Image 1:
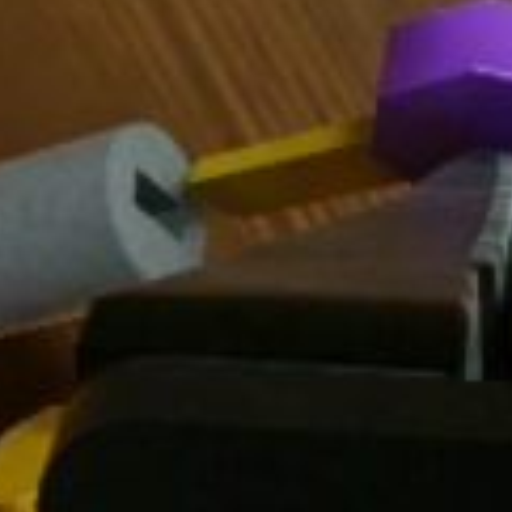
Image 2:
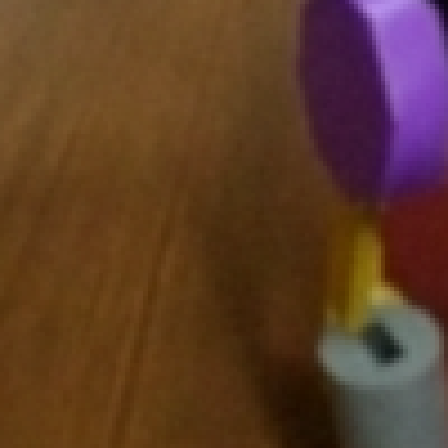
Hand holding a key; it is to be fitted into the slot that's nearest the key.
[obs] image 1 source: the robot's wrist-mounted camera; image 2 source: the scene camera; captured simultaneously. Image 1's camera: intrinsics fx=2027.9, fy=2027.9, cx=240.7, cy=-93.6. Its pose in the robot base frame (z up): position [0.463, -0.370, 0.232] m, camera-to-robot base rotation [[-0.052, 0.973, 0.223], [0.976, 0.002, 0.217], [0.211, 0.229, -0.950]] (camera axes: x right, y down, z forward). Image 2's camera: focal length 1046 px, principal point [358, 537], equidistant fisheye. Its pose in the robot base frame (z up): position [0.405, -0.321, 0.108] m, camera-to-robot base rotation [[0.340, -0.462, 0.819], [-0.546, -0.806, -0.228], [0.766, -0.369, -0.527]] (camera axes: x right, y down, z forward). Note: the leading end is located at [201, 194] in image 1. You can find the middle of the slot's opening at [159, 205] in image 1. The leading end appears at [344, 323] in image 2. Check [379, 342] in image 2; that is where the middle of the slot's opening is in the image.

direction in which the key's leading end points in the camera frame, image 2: [-0.09, 0.51, 0.86]
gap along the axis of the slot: 2 mm

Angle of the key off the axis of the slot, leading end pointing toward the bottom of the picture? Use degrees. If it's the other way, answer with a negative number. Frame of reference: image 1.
-1

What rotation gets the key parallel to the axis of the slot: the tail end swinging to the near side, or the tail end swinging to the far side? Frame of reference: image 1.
far side

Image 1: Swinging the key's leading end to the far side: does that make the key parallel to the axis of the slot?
no

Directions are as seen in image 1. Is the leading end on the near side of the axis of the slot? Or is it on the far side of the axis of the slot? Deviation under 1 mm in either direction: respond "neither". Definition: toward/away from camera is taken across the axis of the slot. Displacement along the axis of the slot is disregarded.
far side

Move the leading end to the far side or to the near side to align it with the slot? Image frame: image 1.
near side
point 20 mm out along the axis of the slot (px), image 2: [359, 229]
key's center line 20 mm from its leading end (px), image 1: [348, 158]

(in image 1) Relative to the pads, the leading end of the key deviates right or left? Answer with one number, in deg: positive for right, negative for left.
-52
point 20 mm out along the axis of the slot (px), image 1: [333, 158]
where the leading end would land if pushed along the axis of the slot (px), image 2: [346, 333]
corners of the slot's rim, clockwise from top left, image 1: [135, 166], [185, 208], [183, 244], [132, 203]
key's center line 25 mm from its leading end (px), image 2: [359, 189]
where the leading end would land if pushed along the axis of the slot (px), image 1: [186, 198]

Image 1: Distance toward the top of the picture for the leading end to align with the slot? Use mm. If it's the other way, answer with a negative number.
0

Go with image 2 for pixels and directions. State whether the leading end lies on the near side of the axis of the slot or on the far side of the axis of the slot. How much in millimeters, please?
3 mm to the far side

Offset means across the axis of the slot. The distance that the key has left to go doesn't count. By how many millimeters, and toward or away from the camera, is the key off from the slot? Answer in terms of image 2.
3 mm away from the camera.
